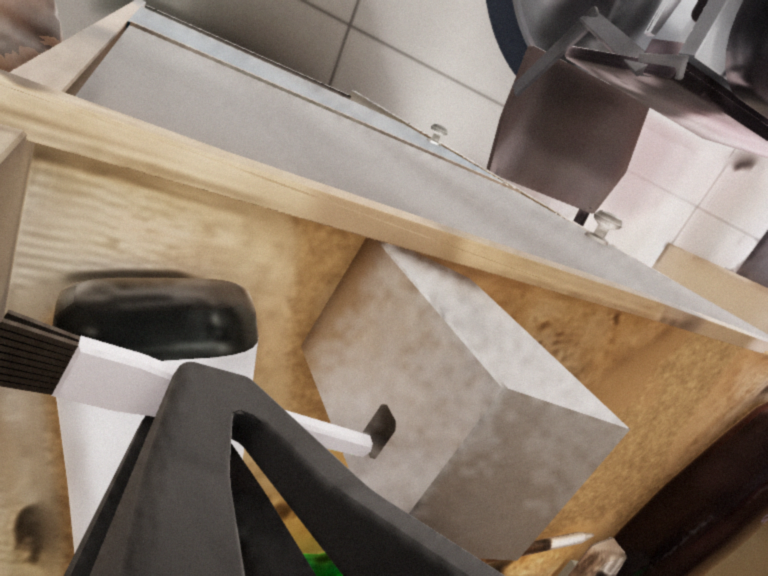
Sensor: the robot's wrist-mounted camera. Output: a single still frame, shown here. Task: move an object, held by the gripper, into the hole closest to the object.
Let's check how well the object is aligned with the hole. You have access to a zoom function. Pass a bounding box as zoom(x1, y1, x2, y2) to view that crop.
zoom(280, 370, 420, 510)
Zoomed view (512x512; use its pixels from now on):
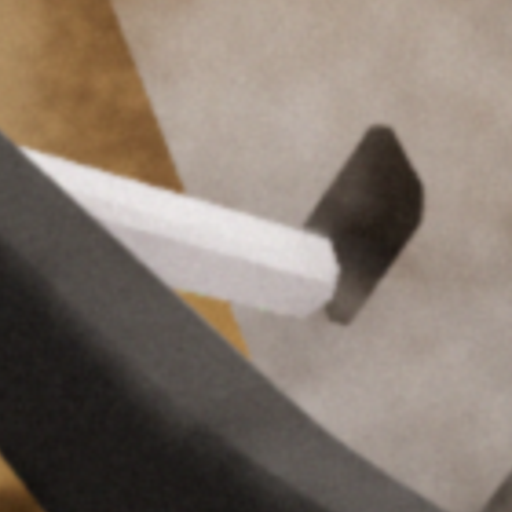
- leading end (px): (327,282)
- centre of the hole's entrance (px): (360,223)
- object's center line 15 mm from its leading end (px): (123,228)
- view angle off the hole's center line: 53°
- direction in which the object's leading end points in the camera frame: [0.77, 0.37, 0.52]
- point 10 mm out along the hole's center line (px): (227,194)

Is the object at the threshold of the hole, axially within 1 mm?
yes
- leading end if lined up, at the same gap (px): (359,223)
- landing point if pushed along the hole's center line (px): (327,282)
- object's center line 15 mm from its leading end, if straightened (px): (120,241)

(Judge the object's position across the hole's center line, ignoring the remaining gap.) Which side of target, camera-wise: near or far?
Far.

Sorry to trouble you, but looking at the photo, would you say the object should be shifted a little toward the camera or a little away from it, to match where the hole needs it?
toward

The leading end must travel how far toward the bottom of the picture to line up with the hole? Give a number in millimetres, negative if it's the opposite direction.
-3.8

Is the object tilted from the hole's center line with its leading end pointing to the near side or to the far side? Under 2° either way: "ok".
ok
